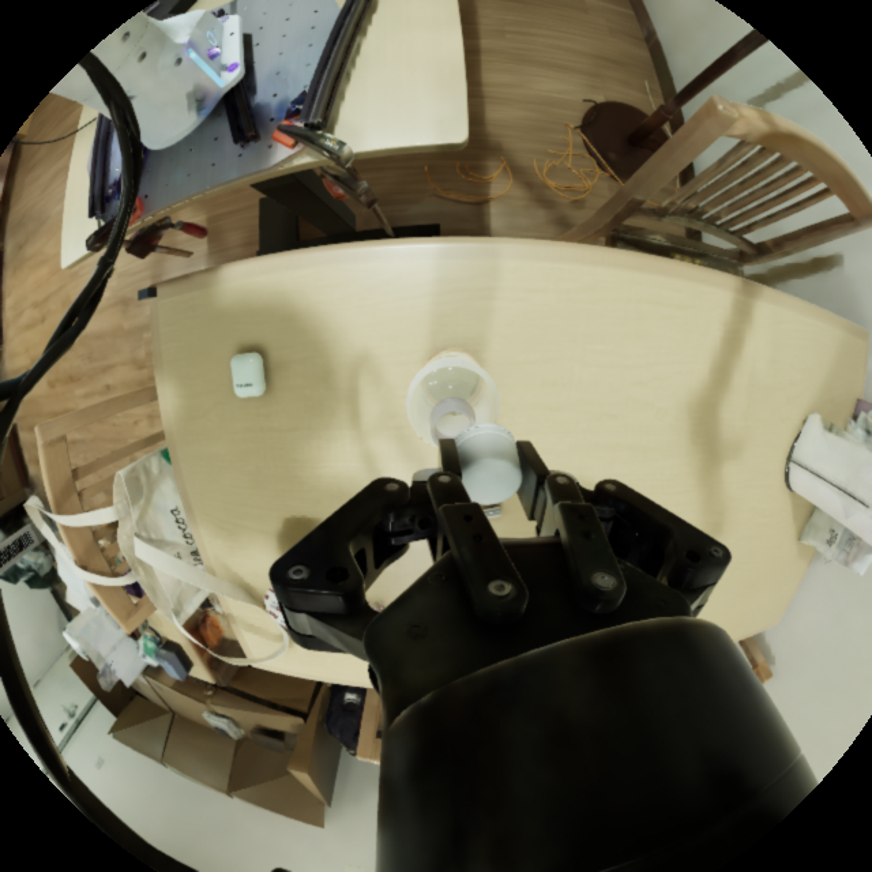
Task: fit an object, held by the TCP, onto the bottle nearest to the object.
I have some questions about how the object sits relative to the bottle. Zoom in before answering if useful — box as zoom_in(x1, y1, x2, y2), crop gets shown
zoom_in(390, 340, 560, 510)
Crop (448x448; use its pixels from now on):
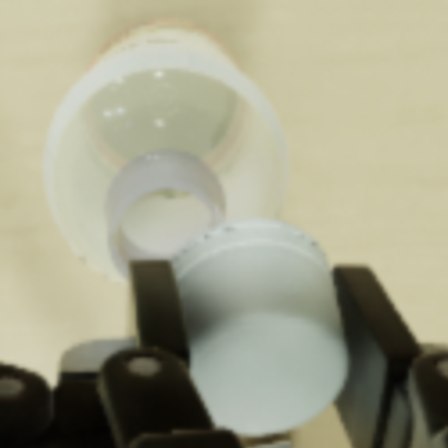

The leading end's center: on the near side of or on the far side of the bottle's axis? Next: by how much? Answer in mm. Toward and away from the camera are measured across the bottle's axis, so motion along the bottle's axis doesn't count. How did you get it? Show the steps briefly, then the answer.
Leading end at (245, 284), bottle at (168, 239)
Gap along the axis ≈ 22.9 mm
Pushed straight on, it lands at (236, 247)
Its miss has a component of 16.8 px to the far side
Scale that way ≈ 4.66 px/mm
Offset = 16.8 / 4.66 = 3.6 mm
Answer: 3.6 mm to the far side

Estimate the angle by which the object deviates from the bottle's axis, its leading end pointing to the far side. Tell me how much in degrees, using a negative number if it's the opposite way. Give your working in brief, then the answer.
If it were straight, the object would be seen about 20° from end-on
It's seen about 41° from end-on
Its tail end leans 41 - 20 = 21° to the far side, so its leading end points to the near side
Answer: -21

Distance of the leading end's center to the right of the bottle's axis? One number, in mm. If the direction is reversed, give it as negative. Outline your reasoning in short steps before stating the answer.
Leading end at (245, 284), bottle at (168, 239)
Gap along the axis ≈ 22.9 mm
Pushed straight on, it lands at (236, 247)
Its miss has a component of 66.2 px right
Scale that way ≈ 4.85 px/mm
Offset = 66.2 / 4.85 = 13.6 mm
Answer: 13.6

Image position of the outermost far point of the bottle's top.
(176, 296)

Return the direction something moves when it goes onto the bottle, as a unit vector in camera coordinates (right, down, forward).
[0.04, -0.31, 0.95]

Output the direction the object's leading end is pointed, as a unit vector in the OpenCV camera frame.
[-0.02, -0.62, 0.78]

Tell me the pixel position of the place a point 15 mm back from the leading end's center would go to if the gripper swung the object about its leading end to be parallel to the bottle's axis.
(252, 315)

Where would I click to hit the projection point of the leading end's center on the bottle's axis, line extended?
(169, 276)
